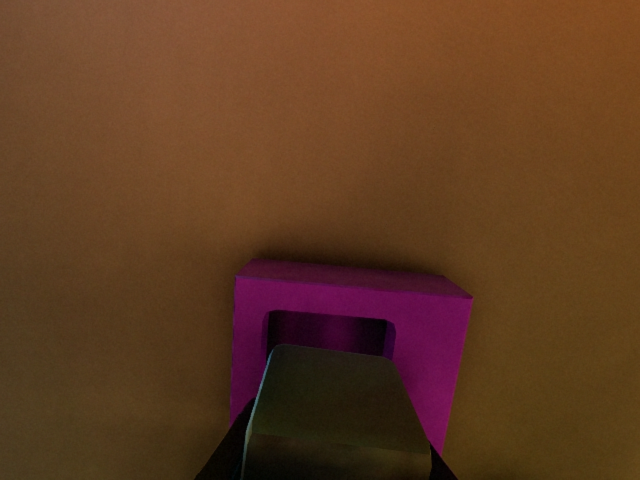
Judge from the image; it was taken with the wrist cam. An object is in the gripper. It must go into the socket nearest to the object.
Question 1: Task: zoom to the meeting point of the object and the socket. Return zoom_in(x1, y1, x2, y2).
zoom_in(210, 220, 470, 480)
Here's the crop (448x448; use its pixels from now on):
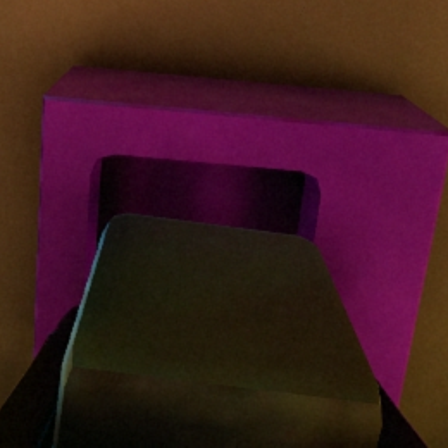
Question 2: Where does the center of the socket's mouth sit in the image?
(197, 267)
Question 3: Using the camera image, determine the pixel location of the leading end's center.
(198, 309)
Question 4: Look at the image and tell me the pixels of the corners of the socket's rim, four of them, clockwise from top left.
(91, 152), (324, 173), (293, 372), (80, 353)
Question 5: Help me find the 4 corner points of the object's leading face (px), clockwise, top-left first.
(112, 206), (313, 233), (277, 403), (90, 380)
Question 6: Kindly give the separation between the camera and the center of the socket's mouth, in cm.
10.5 cm
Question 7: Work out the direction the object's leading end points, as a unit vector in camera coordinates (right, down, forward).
[0.00, -0.17, 0.98]
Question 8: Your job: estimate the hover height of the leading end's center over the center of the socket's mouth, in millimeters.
3.5 mm
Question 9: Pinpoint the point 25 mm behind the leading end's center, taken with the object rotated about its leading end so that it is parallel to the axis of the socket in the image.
(200, 440)
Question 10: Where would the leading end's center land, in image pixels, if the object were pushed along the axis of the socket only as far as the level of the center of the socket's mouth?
(198, 296)
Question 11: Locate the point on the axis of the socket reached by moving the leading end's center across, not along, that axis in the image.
(197, 279)
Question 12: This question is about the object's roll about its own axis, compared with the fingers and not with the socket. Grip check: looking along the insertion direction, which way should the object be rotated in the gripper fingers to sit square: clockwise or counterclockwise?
Counterclockwise
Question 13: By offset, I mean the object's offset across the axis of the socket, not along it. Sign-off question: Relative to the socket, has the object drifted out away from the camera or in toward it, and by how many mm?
Out away from the camera, 6.6 mm
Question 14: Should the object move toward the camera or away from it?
toward
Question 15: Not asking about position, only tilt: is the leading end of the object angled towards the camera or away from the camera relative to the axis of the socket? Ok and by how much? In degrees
0 degrees
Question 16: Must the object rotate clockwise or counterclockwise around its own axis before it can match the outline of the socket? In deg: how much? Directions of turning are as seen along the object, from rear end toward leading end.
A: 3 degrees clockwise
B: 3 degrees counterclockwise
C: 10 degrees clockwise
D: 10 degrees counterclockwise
B
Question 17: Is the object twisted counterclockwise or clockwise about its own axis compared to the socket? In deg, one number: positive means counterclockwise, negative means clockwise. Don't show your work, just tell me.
-3
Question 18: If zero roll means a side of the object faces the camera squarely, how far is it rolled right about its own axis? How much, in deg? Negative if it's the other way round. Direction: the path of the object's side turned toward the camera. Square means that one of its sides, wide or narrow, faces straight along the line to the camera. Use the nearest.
+10
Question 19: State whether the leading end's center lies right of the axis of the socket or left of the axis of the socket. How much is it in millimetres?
Right, 0.2 mm
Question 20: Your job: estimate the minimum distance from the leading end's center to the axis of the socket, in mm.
6.6 mm
